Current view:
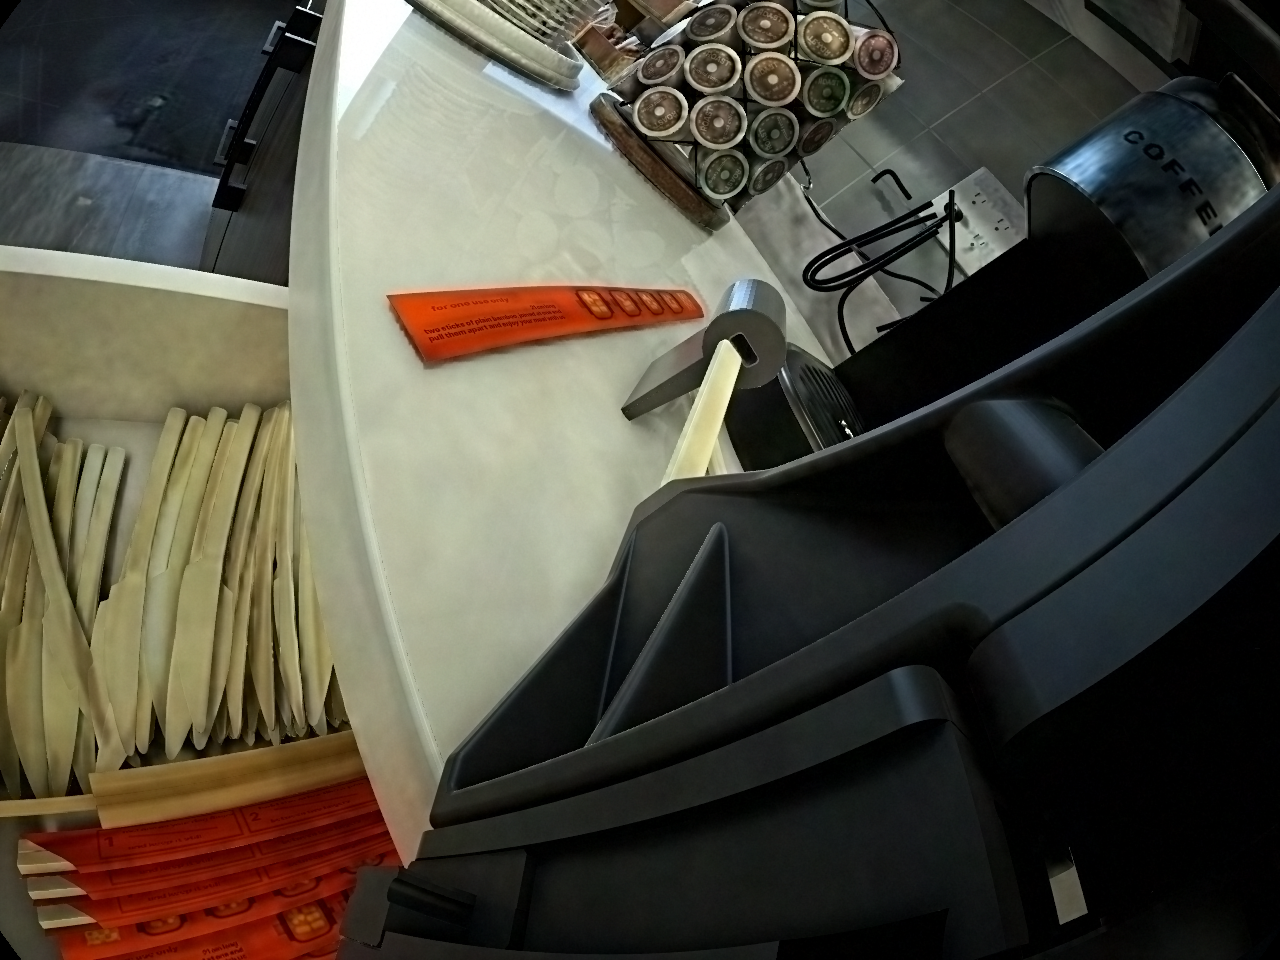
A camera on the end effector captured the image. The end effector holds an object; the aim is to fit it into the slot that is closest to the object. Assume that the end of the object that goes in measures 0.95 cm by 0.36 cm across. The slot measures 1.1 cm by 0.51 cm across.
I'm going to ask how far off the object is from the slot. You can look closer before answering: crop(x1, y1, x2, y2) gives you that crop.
crop(700, 280, 850, 430)
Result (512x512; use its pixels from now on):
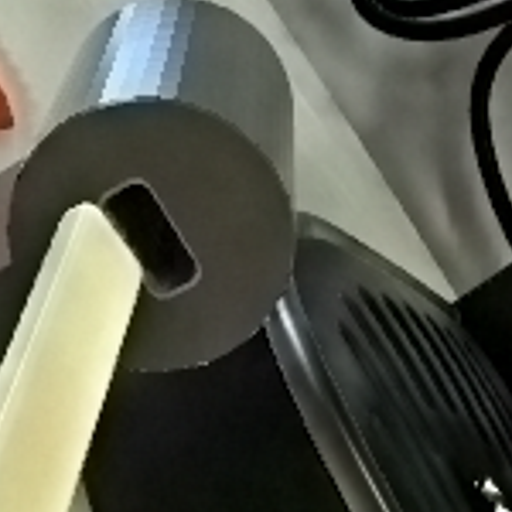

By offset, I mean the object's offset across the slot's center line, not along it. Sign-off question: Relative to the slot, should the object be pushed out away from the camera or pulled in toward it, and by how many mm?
Out away from the camera, 2 mm

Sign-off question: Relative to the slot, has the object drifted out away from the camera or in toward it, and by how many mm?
In toward the camera, 2 mm

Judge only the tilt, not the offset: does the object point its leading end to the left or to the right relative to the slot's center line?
Right

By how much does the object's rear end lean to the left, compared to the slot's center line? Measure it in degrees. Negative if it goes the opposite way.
3

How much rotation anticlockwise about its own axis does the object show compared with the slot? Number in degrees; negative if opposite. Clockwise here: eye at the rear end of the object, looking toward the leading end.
1

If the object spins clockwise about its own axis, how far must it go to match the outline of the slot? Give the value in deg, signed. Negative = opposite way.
1

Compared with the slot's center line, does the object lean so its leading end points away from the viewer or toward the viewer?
Toward

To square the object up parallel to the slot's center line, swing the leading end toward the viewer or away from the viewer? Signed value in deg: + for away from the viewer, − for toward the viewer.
15
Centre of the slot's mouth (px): [149, 239]
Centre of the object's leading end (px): [106, 235]
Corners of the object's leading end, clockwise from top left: [63, 206], [94, 190], [149, 265], [117, 279]
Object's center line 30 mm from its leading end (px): [32, 441]
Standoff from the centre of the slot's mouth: 8 mm
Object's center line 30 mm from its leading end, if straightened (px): [70, 361]
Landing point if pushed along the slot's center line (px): [114, 209]
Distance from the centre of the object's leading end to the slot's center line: 4 mm
